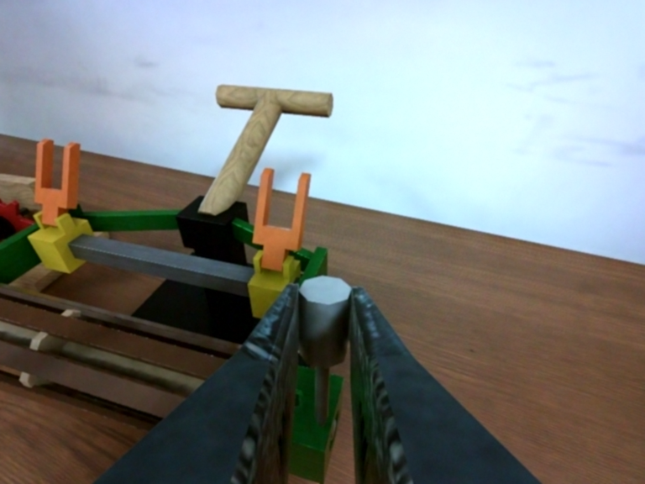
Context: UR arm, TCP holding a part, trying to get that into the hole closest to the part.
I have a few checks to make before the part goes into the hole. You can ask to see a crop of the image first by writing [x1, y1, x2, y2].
[230, 324, 390, 484]
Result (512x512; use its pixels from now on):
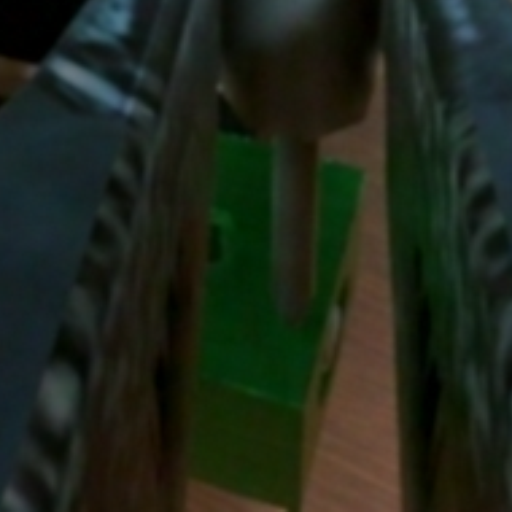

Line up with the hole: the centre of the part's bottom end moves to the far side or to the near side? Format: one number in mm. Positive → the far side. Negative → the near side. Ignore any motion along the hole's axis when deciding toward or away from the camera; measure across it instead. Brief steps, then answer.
Leading end at (291,322), hole at (201,239)
Gap along the axis ≈ 1.5 mm
Pushed straight in, it lands at (291,329)
Its miss has a component of 96.3 px to the near side
Scale that way ≈ 8.91 px/mm
Offset = 96.3 / 8.91 = 10.8 mm
Answer: 10.8

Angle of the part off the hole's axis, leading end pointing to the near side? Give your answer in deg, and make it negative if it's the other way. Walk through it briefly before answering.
If it were straight, the part would be seen about 26° from end-on
It's seen about 38° from end-on
Its back end leans 38 - 26 = 12° to the far side, so its leading end points to the near side
Answer: 12

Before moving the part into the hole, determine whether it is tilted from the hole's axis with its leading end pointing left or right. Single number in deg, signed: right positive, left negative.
-2
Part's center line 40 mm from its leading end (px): (301,17)
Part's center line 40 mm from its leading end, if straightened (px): (294,88)
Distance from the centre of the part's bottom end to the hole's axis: 14.4 mm
